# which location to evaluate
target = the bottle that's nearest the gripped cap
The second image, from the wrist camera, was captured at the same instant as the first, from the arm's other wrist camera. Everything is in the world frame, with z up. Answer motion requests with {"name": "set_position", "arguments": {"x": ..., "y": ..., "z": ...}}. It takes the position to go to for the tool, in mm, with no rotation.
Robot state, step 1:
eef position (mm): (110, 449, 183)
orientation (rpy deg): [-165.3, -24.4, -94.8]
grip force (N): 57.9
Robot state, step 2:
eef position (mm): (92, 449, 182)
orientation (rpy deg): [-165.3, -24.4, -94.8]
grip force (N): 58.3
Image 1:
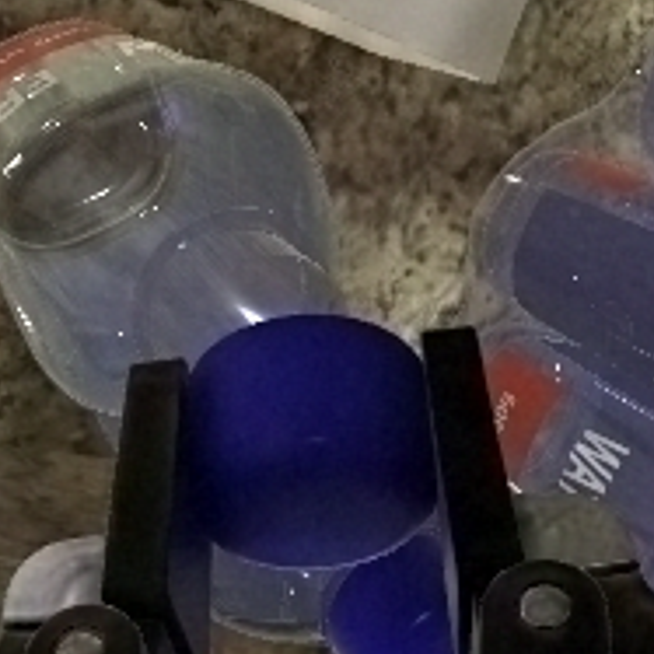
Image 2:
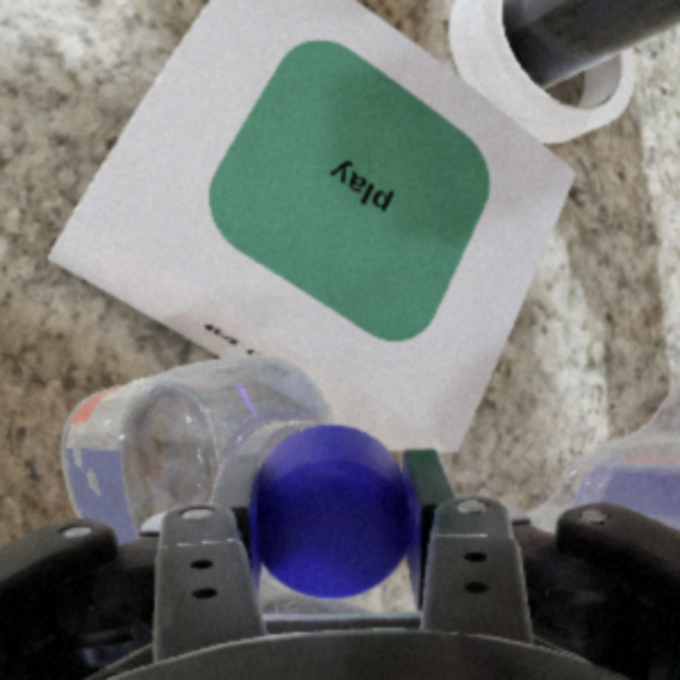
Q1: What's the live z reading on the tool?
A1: 182 mm
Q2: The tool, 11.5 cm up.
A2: {"name": "set_position", "arguments": {"x": 92, "y": 449, "z": 297}}
